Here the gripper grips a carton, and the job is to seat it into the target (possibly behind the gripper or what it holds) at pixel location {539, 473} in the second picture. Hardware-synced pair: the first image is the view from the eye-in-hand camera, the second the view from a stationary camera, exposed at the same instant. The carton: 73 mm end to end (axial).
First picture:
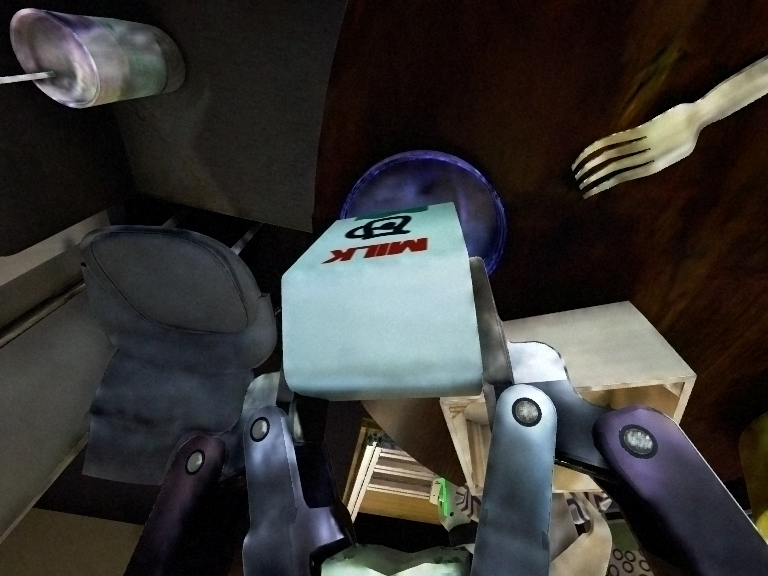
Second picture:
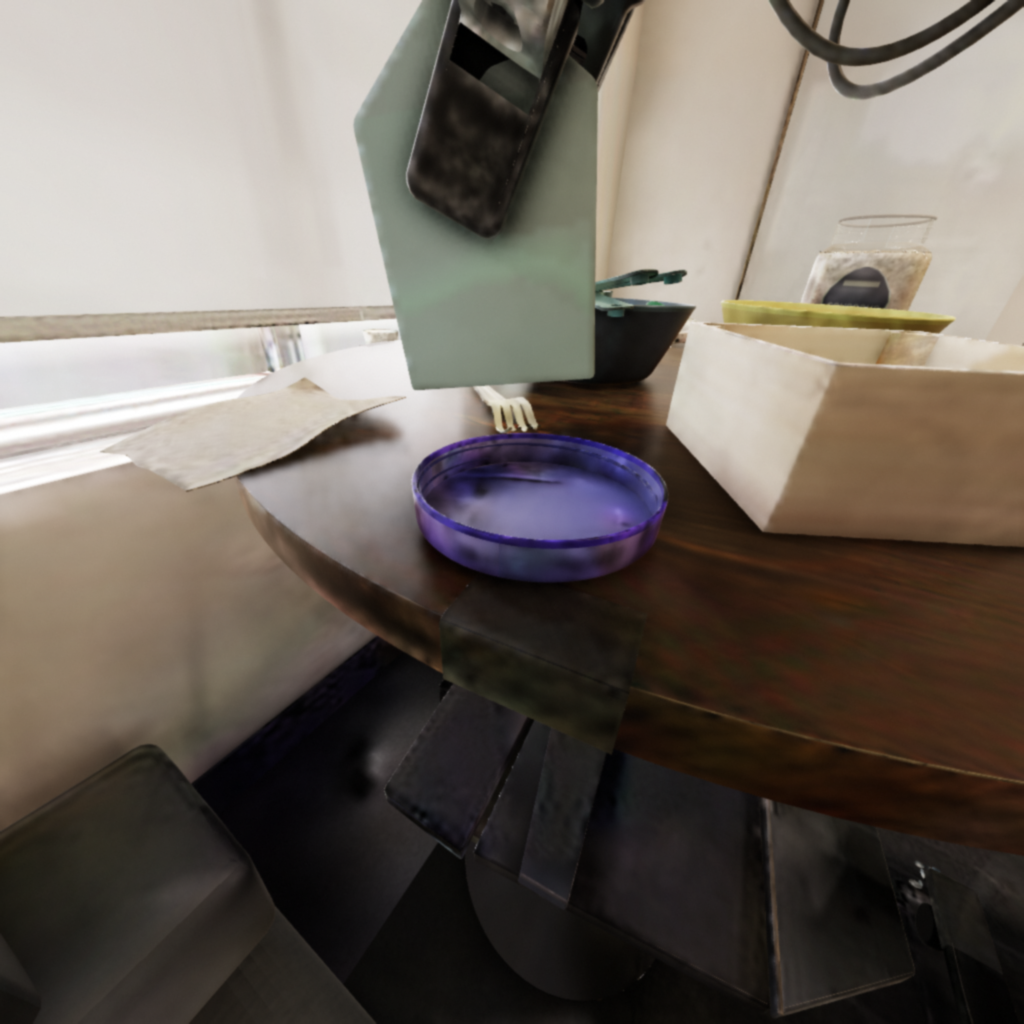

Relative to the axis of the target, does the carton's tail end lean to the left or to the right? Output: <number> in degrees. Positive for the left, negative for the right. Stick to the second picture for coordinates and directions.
7
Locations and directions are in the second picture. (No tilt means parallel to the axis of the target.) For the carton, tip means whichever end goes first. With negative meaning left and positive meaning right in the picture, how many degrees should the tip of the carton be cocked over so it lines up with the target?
-7°
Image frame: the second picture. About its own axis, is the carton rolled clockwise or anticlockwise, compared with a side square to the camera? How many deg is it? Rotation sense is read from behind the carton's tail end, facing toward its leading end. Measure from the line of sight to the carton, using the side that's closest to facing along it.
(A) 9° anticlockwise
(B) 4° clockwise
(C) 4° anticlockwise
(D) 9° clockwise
D
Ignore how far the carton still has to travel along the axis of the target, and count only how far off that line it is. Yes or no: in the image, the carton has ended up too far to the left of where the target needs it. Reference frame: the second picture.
Yes
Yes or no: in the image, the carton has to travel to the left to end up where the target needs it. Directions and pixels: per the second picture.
No
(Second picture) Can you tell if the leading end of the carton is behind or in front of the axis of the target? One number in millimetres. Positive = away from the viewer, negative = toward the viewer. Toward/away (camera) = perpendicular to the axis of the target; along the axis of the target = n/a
-5.7
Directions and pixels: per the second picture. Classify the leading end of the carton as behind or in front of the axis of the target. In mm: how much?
5.7 mm in front
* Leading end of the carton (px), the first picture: (403, 264)
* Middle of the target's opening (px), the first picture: (420, 242)
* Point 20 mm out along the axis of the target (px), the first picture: (420, 260)
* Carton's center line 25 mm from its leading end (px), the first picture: (398, 291)
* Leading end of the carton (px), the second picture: (513, 367)
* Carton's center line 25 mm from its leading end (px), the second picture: (506, 277)
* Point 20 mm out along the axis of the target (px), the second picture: (543, 422)
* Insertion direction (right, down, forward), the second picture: [-0.04, 0.86, 0.50]
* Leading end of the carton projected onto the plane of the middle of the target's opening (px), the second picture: (509, 478)
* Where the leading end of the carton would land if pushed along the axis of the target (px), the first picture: (405, 227)
